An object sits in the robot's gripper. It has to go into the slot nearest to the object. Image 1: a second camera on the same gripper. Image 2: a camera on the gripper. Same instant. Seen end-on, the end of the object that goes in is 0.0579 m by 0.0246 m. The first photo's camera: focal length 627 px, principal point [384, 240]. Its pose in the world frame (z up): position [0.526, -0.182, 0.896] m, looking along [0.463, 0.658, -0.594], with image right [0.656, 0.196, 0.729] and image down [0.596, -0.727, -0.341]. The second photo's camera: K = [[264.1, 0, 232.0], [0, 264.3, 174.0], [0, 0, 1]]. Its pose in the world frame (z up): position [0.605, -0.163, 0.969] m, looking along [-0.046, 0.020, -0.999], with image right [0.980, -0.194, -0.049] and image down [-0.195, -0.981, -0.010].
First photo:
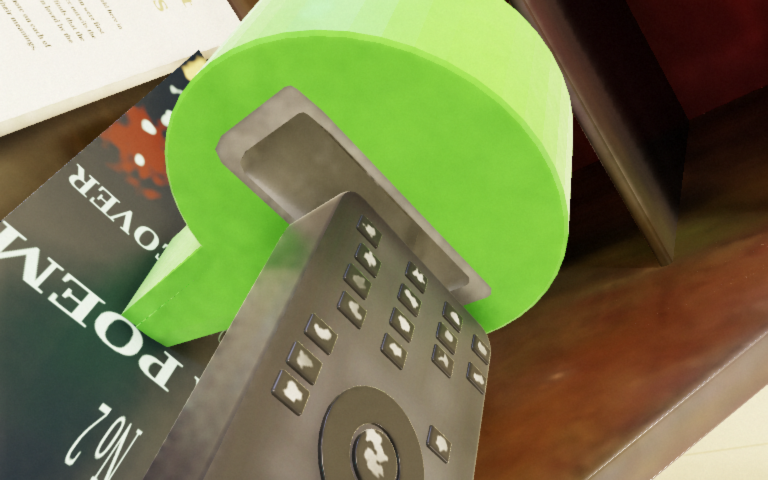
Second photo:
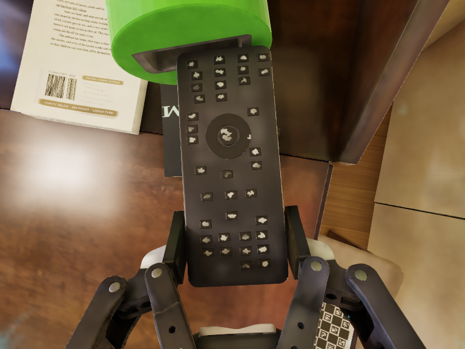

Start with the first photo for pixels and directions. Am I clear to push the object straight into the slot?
Not yet. Tilt the object's back end 5° further from the camera, pivoting on its leading end. Shift the object 13.1 mm to the left and 12.6 mm nearer to the camera. Then guide it straight in.

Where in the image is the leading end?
[393, 280]

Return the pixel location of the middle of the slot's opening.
[356, 223]

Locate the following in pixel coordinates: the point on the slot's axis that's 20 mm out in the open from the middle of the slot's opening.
[332, 285]

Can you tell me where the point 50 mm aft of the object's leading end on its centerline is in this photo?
[336, 453]

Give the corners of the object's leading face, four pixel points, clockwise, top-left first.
[291, 225], [356, 185], [490, 332], [423, 357]

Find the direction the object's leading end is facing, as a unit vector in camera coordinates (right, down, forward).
[0.23, -0.63, 0.74]

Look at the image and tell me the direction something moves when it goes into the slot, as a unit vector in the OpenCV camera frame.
[0.23, -0.69, 0.68]

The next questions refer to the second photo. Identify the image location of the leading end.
[223, 57]

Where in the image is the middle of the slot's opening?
[195, 56]

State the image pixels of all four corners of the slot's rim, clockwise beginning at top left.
[141, 54], [241, 37], [242, 58], [156, 72]

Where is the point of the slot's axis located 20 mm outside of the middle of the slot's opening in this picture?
[199, 87]

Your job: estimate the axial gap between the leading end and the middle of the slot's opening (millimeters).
2.4 mm

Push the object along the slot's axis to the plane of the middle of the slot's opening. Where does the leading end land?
[223, 53]

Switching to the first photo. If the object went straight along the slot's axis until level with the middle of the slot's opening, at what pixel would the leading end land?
[395, 273]

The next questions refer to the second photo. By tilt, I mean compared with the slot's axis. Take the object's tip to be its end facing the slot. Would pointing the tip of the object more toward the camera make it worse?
No
